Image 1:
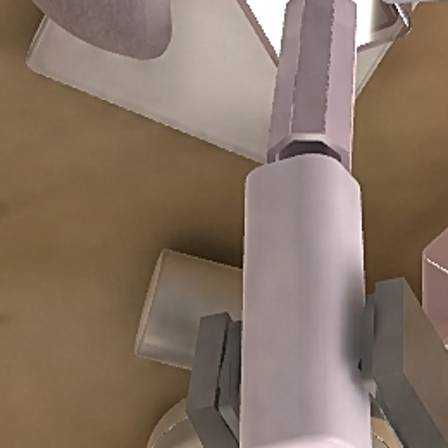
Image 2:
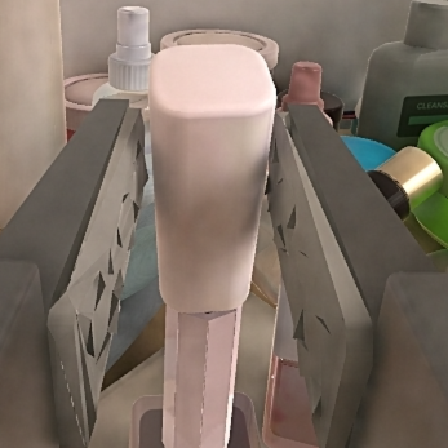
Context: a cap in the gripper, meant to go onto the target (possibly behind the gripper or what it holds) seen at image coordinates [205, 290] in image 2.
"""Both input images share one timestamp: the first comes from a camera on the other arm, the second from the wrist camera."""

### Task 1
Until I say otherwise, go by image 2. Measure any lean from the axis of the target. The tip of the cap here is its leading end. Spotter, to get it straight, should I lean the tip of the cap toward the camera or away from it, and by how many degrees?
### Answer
Toward the camera, 16.2°
